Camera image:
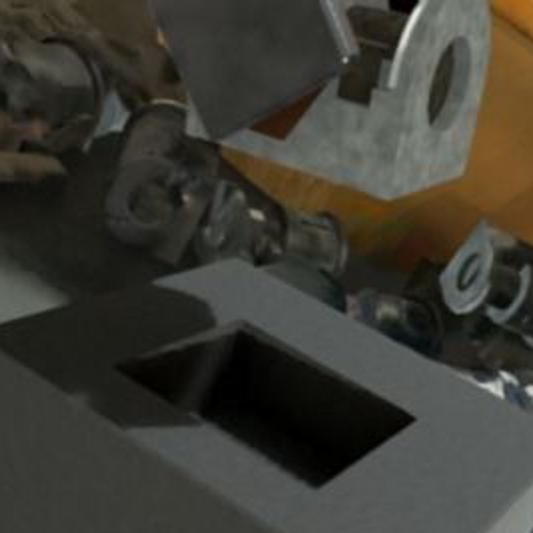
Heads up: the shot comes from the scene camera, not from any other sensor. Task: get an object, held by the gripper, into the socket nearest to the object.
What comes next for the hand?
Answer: Tilt the object's rear end 5° right, pivoting on its leading end. Roll it 3° clockwise, as seen from its rear end. Shift the object 18.6 mm toward the camera. Then slide it straight in.
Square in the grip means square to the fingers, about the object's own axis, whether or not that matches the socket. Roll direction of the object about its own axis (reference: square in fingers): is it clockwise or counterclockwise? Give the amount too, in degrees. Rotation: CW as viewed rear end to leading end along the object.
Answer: Counterclockwise, 2°
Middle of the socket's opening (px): (272, 393)
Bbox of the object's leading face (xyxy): [185, 119, 464, 201]
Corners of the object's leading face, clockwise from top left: (185, 134), (284, 119), (464, 174), (387, 201)
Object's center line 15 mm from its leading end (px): (344, 57)
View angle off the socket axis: 59°
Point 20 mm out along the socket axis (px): (298, 285)
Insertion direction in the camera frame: [-0.27, 0.81, 0.51]
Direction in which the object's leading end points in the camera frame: [-0.18, 0.85, 0.50]
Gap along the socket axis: 35.6 mm
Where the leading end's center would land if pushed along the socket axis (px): (283, 343)
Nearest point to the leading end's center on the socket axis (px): (322, 188)
